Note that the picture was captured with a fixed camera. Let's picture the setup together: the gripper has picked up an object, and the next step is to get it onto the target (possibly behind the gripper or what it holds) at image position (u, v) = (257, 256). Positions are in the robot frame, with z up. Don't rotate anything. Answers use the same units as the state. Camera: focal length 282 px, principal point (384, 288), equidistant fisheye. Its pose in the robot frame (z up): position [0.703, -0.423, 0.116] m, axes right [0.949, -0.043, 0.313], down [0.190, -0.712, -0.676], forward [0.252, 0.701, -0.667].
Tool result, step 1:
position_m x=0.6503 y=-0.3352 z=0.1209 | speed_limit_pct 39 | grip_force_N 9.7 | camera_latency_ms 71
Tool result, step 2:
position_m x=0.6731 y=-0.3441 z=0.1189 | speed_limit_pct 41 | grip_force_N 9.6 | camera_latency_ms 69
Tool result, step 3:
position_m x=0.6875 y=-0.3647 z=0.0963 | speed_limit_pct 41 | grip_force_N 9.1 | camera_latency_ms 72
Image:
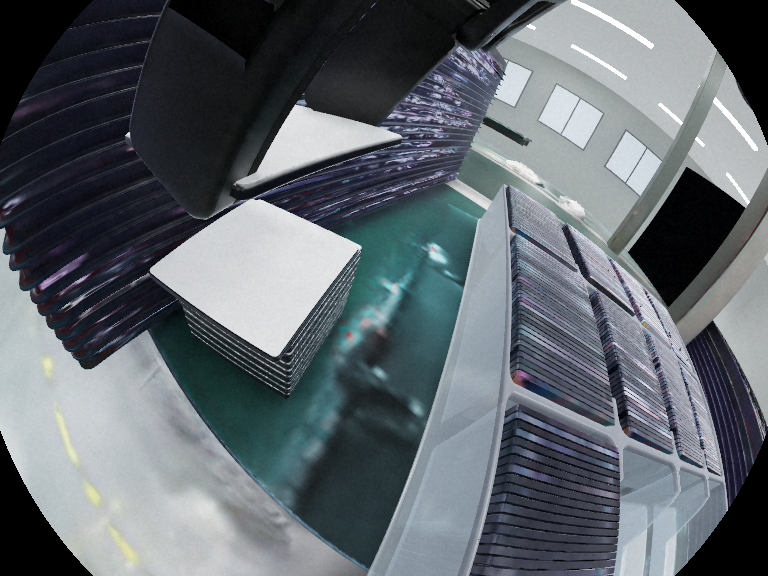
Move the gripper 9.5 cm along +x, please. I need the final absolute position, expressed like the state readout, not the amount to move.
x=0.7825 y=-0.3647 z=0.0963

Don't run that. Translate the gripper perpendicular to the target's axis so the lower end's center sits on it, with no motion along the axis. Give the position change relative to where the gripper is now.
x=0.0011 y=-0.0001 z=0.0000
